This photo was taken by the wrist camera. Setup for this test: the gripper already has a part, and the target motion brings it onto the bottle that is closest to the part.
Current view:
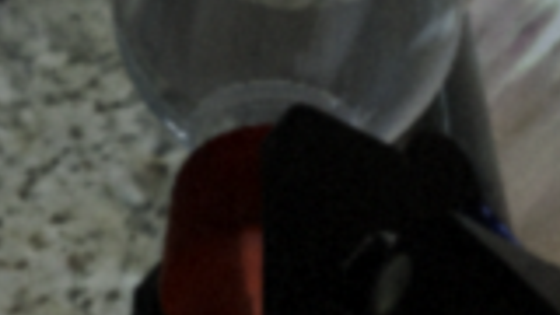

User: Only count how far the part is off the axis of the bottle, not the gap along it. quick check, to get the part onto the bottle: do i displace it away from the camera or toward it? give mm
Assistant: away from the camera, 2.1 mm
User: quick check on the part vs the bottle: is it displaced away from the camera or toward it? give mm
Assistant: toward the camera, 2.1 mm
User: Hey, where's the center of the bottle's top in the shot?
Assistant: [272, 170]
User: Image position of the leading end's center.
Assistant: [271, 201]
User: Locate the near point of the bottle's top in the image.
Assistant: [280, 86]
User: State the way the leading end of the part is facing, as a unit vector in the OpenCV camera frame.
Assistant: [-0.01, -0.55, 0.84]
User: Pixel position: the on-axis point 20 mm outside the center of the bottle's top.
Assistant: [263, 261]
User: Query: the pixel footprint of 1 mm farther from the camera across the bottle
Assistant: 4.8
